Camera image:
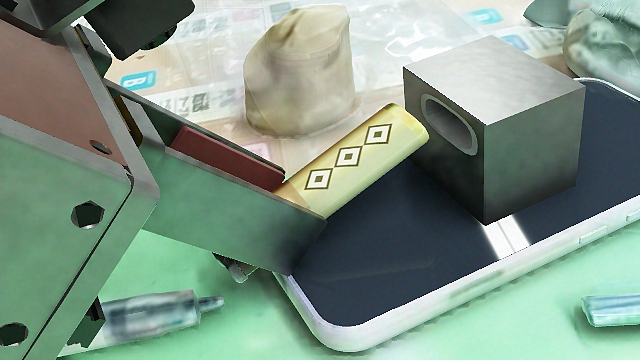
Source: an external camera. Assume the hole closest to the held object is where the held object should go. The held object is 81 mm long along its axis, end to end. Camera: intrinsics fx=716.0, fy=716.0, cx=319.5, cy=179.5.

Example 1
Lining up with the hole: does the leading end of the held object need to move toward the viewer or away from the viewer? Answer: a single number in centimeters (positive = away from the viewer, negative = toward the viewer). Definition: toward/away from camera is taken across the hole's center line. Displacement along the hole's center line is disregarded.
-1.11
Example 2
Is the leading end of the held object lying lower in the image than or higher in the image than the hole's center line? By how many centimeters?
higher, 0.59 cm
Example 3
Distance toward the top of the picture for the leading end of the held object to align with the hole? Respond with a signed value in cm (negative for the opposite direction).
-0.59
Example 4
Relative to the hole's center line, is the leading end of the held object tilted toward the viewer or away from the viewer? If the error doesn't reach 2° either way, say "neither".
toward
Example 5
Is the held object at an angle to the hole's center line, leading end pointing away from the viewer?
no
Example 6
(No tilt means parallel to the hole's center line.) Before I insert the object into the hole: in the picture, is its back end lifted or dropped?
Dropped
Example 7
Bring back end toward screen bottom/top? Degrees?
Toward screen top, 16°
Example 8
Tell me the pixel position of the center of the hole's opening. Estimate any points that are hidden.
(447, 123)
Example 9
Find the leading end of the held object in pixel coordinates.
(410, 119)
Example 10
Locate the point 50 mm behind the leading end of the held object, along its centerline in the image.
(294, 207)
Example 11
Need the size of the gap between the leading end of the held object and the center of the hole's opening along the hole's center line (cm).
0.67 cm
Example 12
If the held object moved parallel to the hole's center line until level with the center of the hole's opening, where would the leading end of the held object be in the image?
(427, 112)
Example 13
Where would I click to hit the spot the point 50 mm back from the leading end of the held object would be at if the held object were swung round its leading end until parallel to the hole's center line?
(278, 169)
